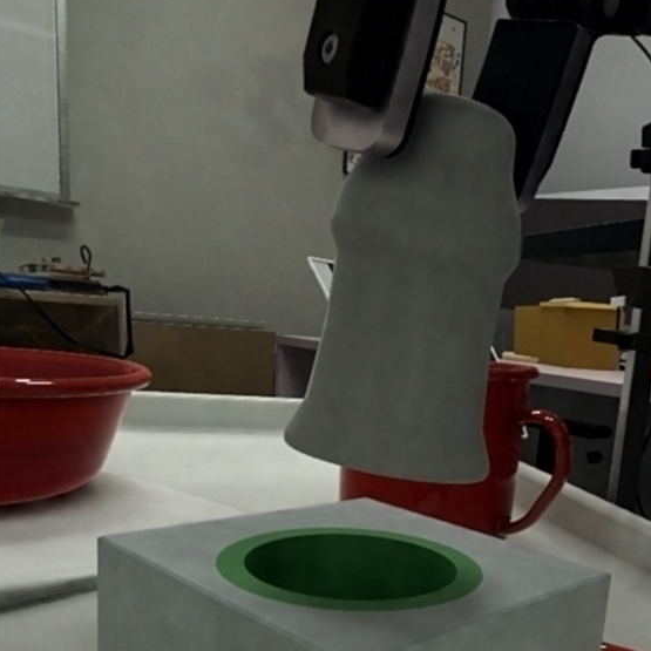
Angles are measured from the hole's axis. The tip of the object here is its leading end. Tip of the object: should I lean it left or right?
Right.
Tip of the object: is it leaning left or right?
Left.
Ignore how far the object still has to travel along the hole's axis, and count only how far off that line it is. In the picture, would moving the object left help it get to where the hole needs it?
Yes
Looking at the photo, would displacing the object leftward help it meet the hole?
Yes
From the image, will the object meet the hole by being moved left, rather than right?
Yes
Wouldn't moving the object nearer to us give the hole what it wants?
No
